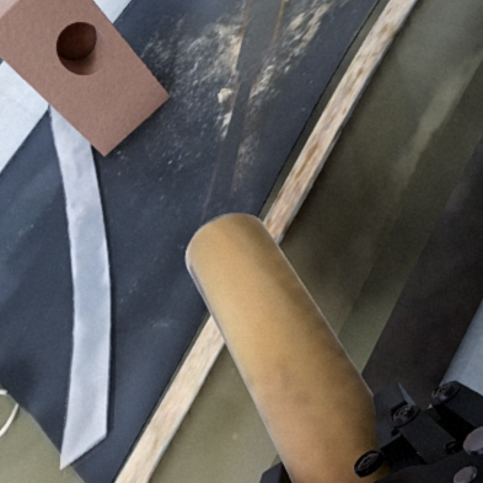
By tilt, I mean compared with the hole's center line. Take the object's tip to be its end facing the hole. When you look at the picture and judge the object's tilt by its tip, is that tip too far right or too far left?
The tip is too far right.

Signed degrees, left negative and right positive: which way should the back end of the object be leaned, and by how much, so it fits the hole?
+2.3°

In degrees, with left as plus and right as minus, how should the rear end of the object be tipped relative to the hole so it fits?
-2.3°

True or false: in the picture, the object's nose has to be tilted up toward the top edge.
False

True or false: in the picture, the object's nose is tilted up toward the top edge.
True
